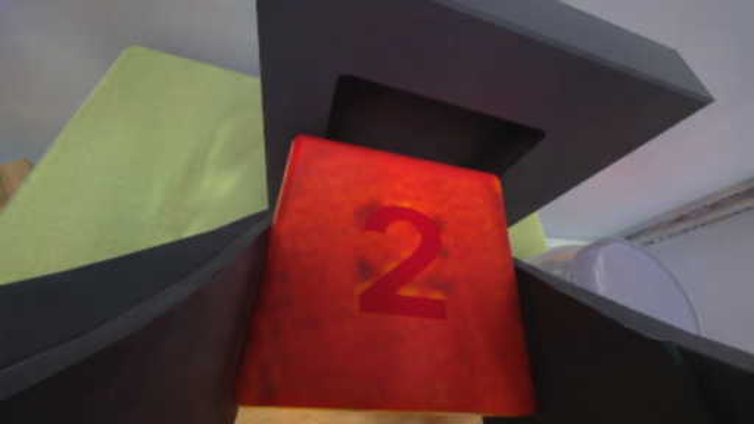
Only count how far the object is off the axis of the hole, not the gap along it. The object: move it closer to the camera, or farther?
Closer

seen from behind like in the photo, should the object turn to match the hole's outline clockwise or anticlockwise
clockwise

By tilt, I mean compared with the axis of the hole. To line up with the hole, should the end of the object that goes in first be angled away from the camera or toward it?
away

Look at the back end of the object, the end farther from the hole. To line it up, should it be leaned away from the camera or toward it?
Toward it

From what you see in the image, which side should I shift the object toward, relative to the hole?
The right

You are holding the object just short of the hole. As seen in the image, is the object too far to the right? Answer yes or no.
No
